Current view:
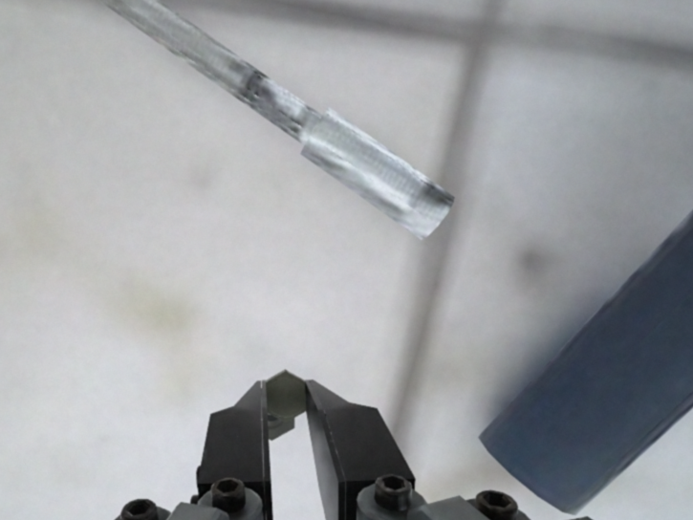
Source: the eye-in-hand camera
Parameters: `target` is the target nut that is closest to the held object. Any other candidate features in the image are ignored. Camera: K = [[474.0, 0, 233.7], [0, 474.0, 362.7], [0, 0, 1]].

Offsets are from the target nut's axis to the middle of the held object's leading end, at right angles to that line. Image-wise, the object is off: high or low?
High
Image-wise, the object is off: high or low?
High
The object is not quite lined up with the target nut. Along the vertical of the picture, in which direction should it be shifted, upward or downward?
Downward
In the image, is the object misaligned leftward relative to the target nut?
No
